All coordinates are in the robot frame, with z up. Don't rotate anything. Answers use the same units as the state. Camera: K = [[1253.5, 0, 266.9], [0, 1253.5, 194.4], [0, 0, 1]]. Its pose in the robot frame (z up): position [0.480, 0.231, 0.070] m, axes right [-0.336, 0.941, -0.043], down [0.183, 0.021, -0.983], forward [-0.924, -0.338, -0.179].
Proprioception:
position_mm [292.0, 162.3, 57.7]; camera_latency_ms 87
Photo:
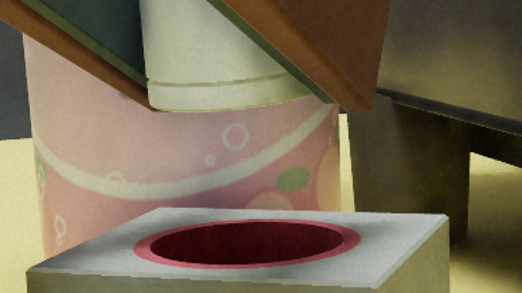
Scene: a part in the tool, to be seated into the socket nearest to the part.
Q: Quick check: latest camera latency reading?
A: 87 ms
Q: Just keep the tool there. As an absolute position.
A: [292.0, 162.3, 57.7]
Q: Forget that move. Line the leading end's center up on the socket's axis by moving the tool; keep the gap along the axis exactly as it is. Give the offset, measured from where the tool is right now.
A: [-1.7, 0.1, 0.0]
